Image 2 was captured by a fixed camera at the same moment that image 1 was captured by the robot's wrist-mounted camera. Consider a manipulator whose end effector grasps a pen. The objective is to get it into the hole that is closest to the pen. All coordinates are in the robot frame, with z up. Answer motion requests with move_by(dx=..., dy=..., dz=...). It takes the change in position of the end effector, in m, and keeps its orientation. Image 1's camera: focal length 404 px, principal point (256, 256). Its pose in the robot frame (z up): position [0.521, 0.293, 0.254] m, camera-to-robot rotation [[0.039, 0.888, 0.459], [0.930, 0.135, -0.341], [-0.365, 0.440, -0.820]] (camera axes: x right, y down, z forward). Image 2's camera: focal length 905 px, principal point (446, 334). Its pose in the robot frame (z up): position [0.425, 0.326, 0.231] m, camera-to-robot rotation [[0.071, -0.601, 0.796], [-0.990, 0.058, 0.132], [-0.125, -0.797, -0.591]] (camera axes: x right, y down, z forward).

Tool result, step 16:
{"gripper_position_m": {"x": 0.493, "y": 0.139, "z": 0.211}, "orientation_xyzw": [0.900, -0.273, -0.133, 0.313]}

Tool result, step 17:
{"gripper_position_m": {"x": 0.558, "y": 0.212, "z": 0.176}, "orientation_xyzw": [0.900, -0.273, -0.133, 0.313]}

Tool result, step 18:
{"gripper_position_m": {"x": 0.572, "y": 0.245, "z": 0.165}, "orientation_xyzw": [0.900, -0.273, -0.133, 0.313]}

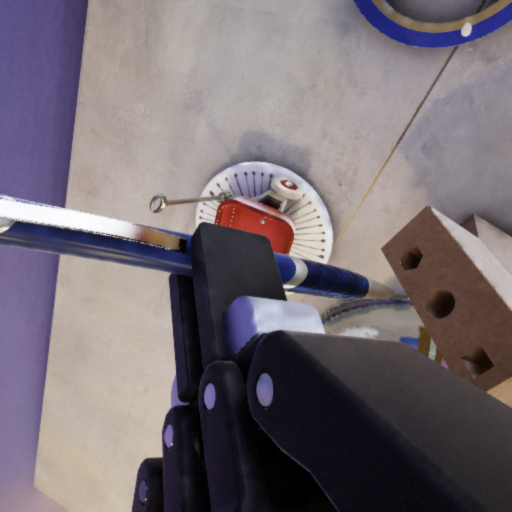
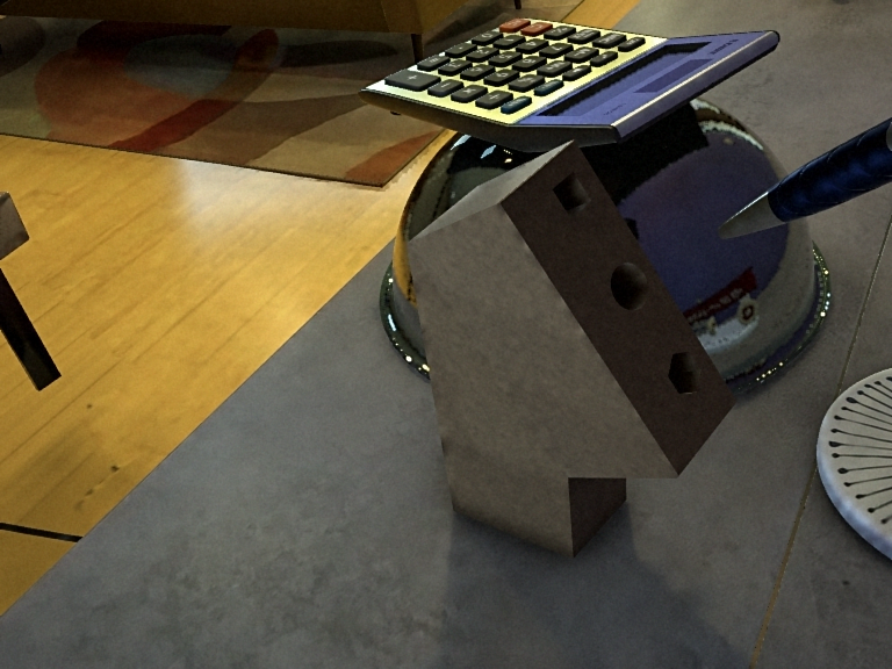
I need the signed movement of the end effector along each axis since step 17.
{"x": 0.014, "y": 0.033, "z": -0.011}
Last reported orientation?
[0.900, -0.273, -0.133, 0.313]
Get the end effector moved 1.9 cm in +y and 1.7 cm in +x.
move_by(dx=0.017, dy=0.019, dz=0.000)
